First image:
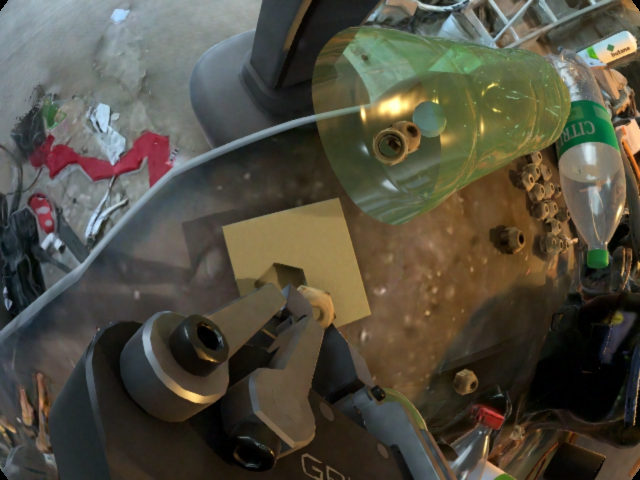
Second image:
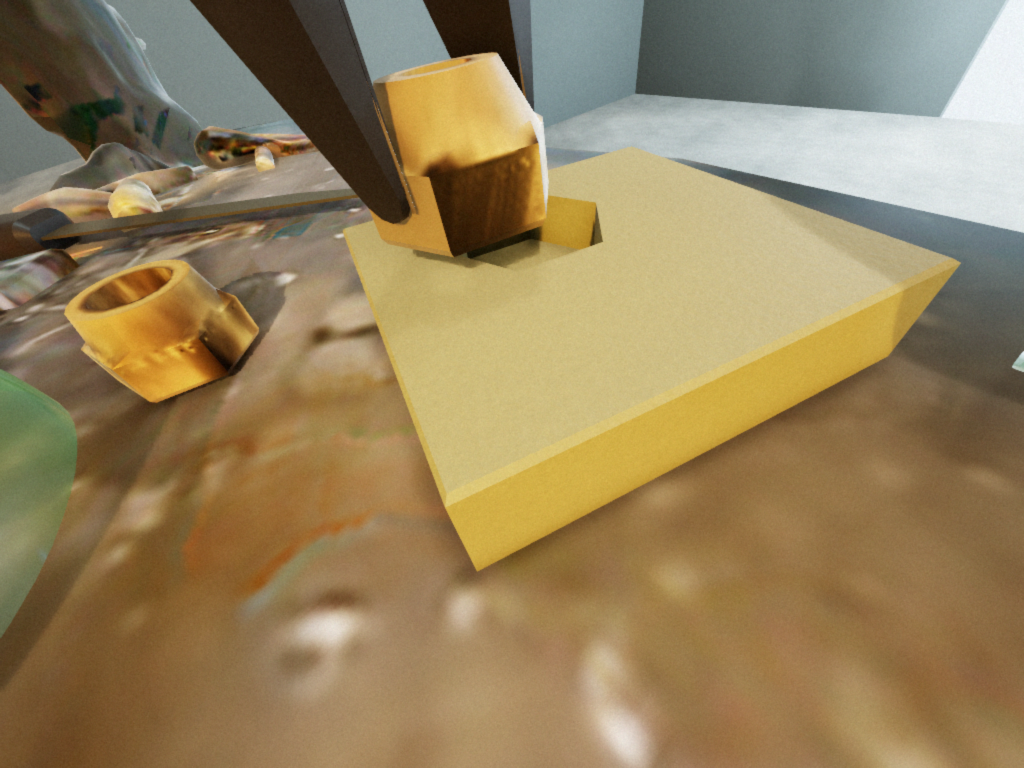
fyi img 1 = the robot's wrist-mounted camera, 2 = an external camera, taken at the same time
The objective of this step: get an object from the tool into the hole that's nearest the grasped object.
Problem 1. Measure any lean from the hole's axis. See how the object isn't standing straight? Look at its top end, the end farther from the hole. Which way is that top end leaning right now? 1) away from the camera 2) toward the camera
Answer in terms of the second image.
1

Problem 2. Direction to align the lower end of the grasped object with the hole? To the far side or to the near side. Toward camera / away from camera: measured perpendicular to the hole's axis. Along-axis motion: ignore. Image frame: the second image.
Far side

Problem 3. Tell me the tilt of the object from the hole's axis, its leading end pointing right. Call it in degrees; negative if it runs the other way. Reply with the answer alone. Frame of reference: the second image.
2.8
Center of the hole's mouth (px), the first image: [282, 289]
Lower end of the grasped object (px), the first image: [307, 308]
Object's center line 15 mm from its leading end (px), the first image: [312, 314]
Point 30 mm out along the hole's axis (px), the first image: [290, 295]
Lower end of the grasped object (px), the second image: [470, 216]
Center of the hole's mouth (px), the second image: [523, 225]
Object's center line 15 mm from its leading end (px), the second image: [443, 99]
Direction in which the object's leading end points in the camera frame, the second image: [0.16, 0.71, 0.69]
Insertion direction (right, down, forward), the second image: [0.11, 0.69, 0.72]
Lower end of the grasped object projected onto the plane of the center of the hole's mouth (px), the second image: [479, 266]
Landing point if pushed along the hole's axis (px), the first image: [304, 306]

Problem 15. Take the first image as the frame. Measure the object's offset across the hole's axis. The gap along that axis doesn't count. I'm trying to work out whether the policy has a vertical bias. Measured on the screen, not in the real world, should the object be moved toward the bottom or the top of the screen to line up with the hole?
Top

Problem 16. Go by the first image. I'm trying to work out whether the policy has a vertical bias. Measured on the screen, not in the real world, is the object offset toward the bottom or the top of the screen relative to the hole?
Bottom

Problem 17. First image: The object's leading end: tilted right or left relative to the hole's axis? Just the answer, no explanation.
Right

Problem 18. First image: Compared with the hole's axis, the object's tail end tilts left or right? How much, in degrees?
Left, 2.1°
